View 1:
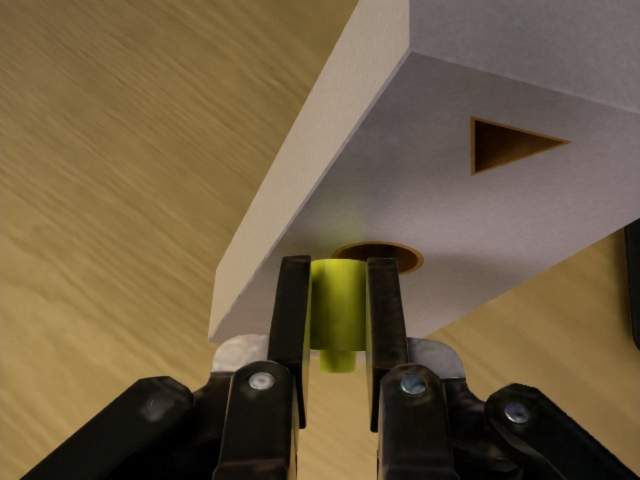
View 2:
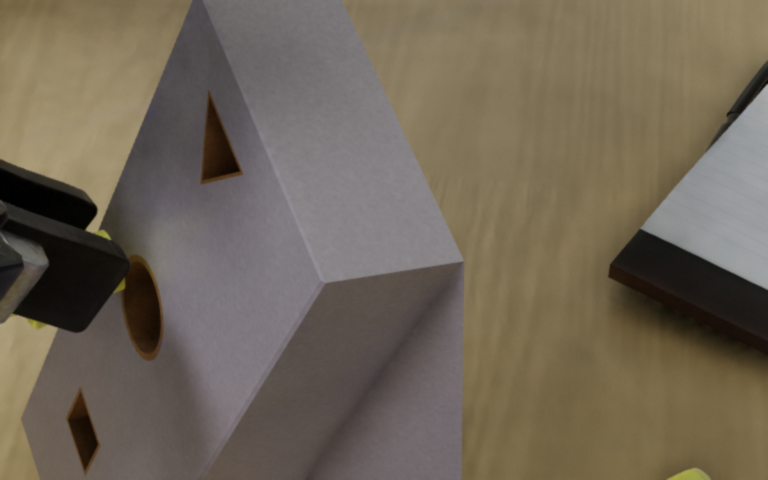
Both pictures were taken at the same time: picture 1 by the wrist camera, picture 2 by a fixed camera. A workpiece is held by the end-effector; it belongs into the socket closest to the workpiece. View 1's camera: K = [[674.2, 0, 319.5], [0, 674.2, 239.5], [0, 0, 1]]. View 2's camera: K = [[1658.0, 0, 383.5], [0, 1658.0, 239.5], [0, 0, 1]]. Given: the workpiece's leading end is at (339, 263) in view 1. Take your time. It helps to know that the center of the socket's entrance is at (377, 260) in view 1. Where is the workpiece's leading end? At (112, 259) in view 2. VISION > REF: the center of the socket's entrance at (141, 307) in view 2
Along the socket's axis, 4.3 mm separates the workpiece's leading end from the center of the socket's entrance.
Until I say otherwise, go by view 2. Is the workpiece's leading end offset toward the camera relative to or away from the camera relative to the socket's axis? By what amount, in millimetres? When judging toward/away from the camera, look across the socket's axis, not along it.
2.7 mm away
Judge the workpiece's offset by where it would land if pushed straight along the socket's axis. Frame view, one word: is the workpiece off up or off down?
up
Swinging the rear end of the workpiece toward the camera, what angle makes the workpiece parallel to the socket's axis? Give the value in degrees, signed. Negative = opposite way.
+8
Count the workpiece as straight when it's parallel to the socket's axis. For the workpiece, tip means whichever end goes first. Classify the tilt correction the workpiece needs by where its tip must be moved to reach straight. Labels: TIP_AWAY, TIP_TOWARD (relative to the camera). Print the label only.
TIP_AWAY
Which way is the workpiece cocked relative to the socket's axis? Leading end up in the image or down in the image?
up
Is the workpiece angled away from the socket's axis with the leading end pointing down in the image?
no
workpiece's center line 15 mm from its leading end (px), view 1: (338, 321)
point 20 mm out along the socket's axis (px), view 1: (375, 331)
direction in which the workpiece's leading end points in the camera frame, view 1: [0.02, -0.98, 0.17]
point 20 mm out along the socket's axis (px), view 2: (59, 320)
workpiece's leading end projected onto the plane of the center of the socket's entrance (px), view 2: (130, 257)
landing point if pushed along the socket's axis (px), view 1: (340, 247)
